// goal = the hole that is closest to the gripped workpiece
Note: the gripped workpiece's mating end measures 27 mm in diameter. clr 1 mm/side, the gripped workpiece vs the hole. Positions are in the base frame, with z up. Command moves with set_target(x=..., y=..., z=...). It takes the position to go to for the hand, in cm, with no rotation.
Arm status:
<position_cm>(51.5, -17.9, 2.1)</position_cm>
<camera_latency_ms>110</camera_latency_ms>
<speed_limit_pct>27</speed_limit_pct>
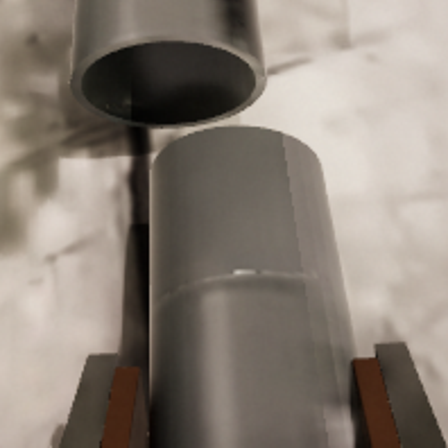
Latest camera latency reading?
110 ms

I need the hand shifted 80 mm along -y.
set_target(x=51.5, y=-25.9, z=2.1)
